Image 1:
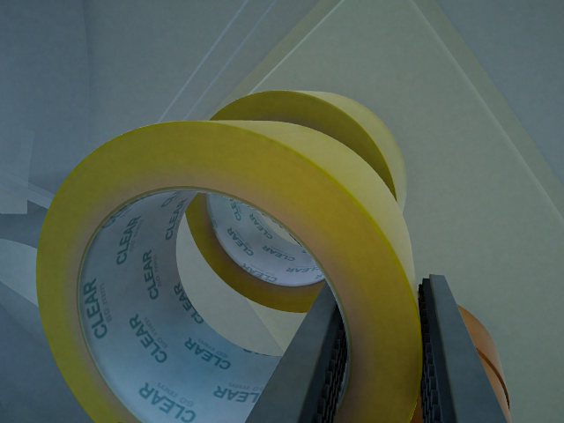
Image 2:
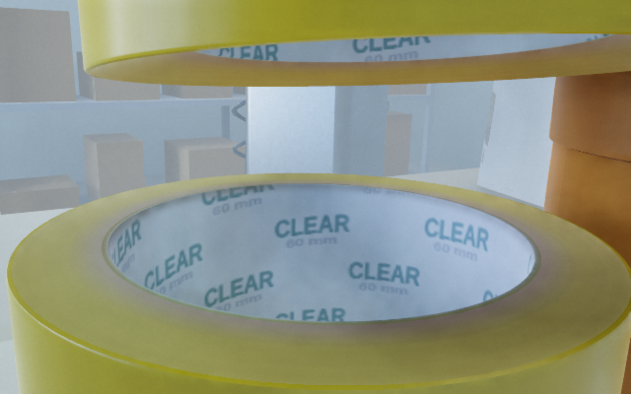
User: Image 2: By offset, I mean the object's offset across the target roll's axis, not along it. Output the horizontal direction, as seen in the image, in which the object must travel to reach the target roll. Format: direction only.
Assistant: left
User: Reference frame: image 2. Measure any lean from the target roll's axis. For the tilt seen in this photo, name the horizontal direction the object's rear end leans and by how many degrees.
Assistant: Left, 3°
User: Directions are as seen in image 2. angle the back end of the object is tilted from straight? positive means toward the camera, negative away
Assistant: -5°
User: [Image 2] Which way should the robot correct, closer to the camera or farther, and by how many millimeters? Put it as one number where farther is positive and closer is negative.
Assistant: -7.4 mm
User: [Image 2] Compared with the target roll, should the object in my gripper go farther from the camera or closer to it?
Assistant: It should go closer to the camera.
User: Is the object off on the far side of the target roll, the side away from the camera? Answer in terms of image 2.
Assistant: Yes
